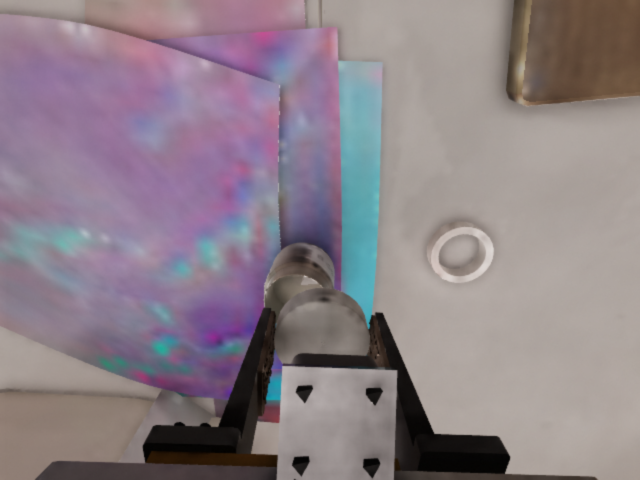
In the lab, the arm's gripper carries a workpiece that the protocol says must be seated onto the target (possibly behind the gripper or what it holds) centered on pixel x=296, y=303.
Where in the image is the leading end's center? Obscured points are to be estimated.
[321, 326]
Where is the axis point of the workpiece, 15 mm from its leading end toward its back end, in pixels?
[322, 343]
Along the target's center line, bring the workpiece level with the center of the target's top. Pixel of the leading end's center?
[324, 290]
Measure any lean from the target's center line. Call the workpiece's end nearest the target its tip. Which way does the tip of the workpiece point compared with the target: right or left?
Left
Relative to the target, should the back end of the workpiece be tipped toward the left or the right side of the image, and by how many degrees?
Toward the left side, 3 degrees
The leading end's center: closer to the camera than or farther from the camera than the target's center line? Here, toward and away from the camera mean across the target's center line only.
closer
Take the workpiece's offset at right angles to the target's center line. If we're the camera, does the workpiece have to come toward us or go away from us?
away from us
